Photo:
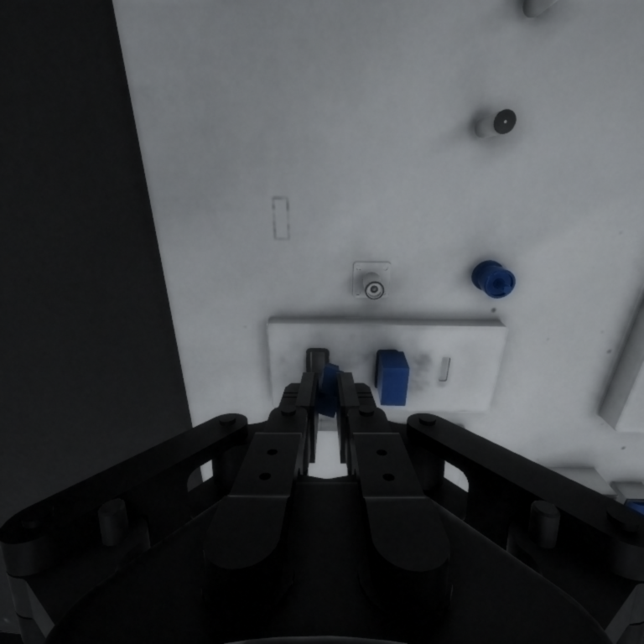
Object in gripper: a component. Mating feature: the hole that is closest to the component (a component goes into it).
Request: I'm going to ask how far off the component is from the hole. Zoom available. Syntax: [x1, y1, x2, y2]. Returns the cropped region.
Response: [270, 320, 390, 440]
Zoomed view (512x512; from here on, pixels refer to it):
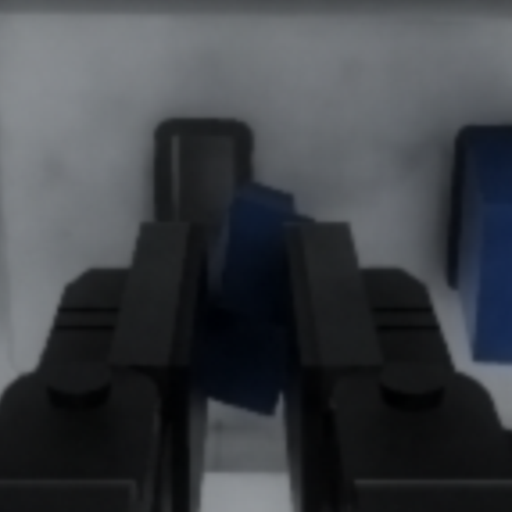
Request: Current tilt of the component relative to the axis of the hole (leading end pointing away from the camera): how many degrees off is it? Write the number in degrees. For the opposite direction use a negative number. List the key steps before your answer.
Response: If it were straight, the component would be seen about 33° from end-on
It's seen about 23° from end-on
Its rear end leans 33 - 23 = 10° nearer to the camera, so its leading end points further from the camera
So: 10
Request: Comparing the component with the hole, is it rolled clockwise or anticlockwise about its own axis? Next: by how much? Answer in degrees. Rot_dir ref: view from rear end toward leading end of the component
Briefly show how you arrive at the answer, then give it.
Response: Across its leading end, its midline runs from (218, 248) to (270, 263)
Matched to the hole, that would run from (216, 255) to (272, 256)
So it's rolled about 17° clockwise
So: clockwise, 17°
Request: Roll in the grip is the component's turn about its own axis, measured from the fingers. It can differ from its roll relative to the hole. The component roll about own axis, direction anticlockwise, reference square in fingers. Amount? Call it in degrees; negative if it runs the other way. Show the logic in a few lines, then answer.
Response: Across its leading end, its midline runs from (218, 248) to (270, 263)
Square in the fingers, that would run from (216, 256) to (272, 255)
So it's rolled about 18° clockwise
So: -18
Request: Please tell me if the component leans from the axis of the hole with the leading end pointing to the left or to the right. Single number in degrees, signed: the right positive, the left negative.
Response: -1
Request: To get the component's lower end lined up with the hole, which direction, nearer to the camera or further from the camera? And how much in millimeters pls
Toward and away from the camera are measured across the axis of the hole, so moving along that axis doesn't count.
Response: nearer, 1.8 mm
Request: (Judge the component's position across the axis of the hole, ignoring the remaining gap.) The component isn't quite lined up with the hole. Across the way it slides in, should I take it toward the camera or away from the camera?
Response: toward
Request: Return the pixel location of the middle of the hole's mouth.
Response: (203, 206)
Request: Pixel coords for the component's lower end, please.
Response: (244, 255)
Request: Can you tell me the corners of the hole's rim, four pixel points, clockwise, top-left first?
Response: (171, 134), (235, 135), (234, 274), (173, 273)
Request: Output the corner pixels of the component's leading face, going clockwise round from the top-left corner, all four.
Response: (241, 178), (294, 194), (247, 331), (195, 316)
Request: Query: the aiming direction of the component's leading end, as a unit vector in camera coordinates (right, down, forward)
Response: [0.01, -0.23, 0.97]
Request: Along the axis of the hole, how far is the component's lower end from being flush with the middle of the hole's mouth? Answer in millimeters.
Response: 7.4 mm
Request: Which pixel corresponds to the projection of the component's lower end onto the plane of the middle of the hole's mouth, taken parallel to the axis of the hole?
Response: (245, 221)
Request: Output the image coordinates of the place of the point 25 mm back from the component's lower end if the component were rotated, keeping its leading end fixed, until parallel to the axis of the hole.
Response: (239, 393)
